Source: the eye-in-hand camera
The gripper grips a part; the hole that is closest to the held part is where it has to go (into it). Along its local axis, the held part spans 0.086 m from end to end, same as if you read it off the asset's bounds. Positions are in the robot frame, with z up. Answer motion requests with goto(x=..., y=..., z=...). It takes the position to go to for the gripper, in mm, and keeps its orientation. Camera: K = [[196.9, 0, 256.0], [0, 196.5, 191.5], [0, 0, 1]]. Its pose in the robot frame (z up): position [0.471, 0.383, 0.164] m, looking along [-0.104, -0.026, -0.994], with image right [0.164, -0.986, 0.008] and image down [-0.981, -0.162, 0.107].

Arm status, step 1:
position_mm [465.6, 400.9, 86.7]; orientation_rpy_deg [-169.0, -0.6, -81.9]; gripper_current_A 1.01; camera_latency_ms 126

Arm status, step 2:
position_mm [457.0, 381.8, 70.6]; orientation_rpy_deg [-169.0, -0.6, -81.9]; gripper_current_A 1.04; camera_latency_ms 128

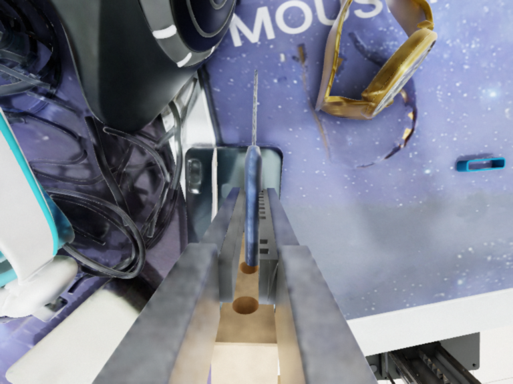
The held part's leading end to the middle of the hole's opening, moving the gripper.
goto(x=451.1, y=382.8, z=65.9)
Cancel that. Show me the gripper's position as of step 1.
[465.6, 400.9, 86.7]
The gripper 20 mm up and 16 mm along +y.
goto(x=457.0, y=397.8, z=90.6)
